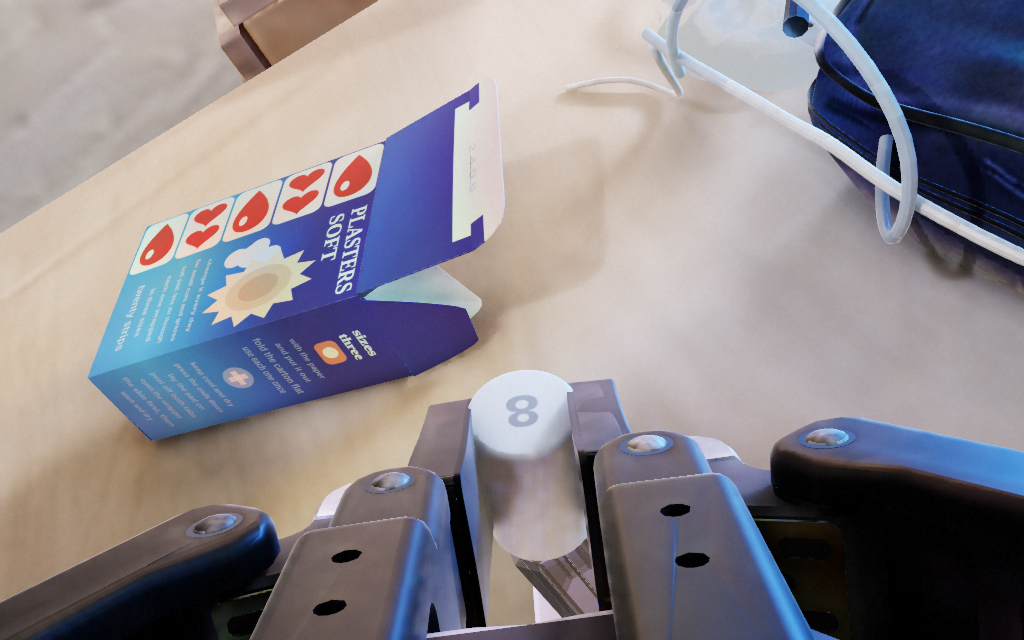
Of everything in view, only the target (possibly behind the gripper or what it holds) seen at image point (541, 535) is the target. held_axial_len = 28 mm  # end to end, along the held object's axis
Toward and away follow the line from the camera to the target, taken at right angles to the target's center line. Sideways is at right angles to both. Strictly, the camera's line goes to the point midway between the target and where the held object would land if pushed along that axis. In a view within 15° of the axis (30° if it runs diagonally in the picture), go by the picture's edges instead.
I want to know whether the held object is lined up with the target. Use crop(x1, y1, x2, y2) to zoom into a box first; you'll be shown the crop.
crop(400, 340, 680, 620)
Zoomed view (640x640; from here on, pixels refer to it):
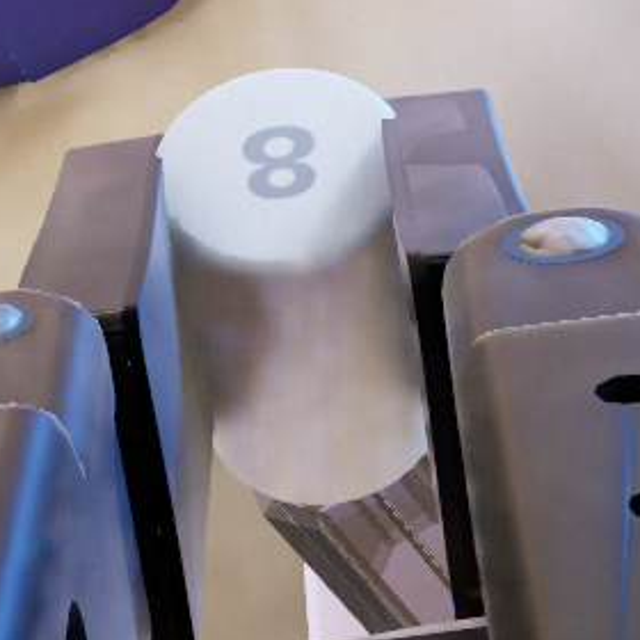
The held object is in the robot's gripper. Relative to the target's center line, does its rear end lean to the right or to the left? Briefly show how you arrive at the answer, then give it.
Bottom at (323, 398)
20 mm back along its center line: (292, 232)
If it were straight, that would be at (208, 256)
The difference has a component of 80.1 px to the right
At about 14.91 px/mm, that's 80.1 / 14.91 = 5.4 mm
Its rear end leans asin(5.4 / 20) = 16° that way, so its bottom points to the left
=> right
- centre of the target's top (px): (324, 447)
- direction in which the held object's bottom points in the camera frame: [0.13, 0.70, 0.71]
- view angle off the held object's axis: 34°
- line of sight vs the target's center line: 37°
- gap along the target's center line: 6.1 mm
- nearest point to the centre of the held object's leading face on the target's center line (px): (292, 409)
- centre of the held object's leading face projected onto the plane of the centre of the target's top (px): (355, 437)
